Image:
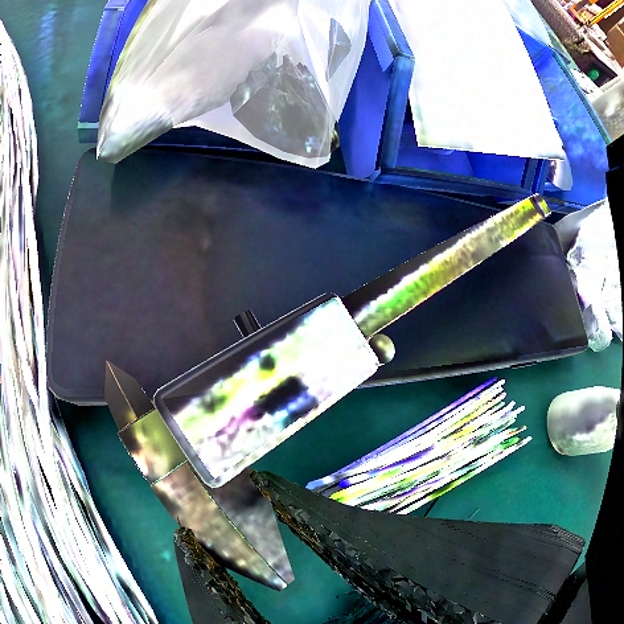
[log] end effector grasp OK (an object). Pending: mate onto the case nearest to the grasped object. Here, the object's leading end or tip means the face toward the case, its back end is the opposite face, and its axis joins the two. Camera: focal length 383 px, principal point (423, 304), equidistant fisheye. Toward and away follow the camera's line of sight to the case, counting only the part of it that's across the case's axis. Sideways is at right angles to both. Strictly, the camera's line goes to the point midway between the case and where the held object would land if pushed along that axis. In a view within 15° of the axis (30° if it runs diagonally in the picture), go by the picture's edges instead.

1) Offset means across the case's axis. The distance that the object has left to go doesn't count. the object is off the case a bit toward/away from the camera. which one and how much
toward, 13.5 mm
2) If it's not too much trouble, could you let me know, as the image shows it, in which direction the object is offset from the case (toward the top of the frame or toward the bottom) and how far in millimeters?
Toward the bottom of the frame, 12.2 mm
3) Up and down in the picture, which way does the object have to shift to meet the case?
Up
